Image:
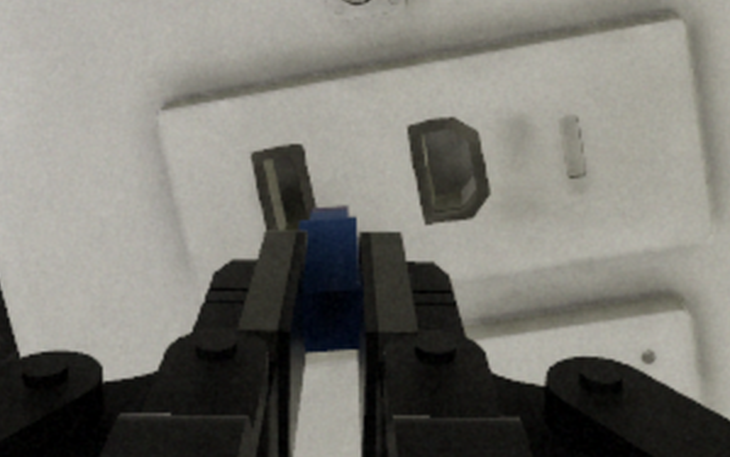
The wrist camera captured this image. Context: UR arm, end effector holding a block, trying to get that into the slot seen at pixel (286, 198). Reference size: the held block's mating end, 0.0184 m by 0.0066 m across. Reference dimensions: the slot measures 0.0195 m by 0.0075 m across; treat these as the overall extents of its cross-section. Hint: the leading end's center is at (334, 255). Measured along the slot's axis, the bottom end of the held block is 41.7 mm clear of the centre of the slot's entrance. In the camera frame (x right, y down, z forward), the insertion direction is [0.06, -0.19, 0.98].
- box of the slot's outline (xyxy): [264, 155, 309, 240]
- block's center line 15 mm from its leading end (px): (332, 290)
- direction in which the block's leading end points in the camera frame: [-0.02, -0.17, 0.98]
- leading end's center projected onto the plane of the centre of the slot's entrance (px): (352, 181)
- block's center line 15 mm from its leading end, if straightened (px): (325, 292)
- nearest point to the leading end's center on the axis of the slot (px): (253, 276)
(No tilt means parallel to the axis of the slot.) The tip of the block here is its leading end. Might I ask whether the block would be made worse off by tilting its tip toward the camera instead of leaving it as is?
No
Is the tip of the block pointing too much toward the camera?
No
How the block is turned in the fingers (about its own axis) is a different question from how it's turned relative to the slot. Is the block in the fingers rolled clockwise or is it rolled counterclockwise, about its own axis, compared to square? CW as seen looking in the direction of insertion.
counterclockwise
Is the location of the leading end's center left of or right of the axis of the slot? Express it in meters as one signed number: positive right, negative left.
0.0126
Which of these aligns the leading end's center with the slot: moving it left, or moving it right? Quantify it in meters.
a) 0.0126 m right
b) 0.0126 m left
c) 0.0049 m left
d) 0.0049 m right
b
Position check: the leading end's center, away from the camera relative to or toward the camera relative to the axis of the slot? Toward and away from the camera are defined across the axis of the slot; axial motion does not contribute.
toward
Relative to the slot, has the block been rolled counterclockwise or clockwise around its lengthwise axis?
clockwise
